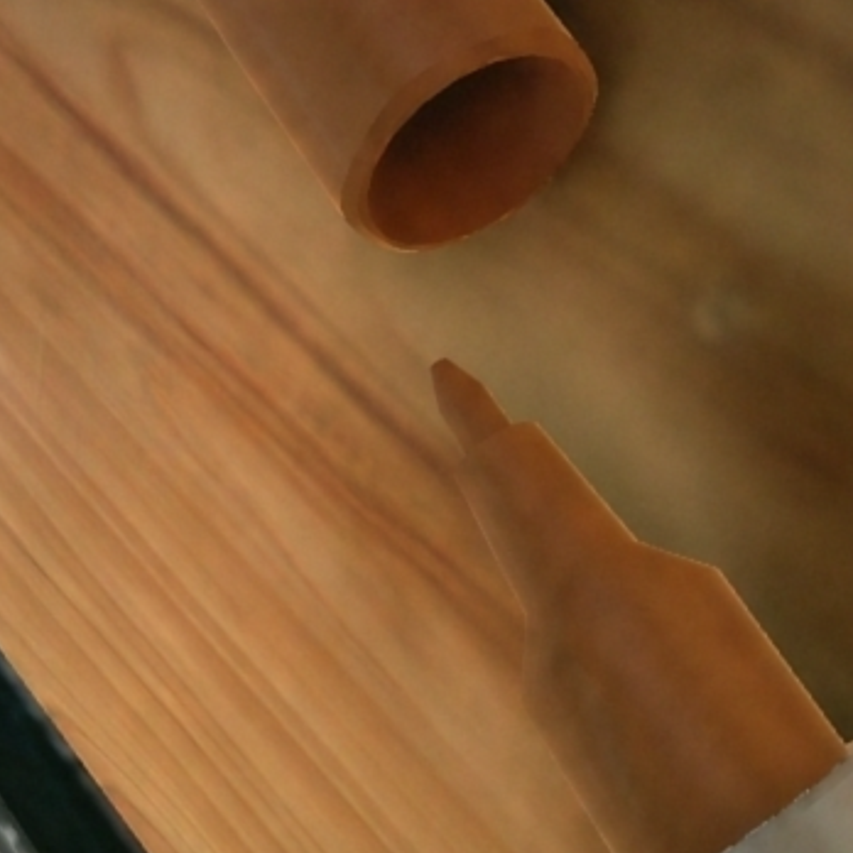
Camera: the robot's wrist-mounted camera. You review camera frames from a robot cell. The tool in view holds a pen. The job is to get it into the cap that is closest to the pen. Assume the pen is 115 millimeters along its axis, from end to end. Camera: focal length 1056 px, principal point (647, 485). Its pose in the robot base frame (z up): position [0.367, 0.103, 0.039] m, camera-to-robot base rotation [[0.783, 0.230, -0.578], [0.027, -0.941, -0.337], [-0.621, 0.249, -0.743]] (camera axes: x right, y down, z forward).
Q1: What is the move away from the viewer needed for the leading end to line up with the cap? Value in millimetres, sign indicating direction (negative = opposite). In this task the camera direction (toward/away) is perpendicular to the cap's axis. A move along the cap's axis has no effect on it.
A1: -4
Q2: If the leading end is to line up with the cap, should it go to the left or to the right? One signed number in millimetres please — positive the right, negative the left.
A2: 7
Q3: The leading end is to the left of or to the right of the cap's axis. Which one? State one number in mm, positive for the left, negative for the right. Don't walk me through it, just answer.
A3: 7
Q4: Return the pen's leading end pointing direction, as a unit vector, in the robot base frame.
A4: [-0.75, 0.66, -0.02]
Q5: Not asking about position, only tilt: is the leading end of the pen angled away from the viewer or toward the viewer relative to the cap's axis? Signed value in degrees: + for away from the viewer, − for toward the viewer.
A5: 1
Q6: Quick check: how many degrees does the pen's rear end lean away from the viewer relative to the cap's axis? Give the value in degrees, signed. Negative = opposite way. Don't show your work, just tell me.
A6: -1
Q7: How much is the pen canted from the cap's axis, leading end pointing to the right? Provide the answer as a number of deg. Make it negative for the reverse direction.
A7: 0
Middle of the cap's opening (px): (480, 156)
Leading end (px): (439, 365)
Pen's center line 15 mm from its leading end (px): (621, 637)
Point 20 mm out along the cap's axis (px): (752, 532)
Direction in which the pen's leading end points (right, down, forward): [-0.56, -0.80, 0.23]
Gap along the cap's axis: 5 mm
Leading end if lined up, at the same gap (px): (544, 244)
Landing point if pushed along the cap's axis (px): (382, 281)
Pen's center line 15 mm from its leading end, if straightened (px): (623, 637)
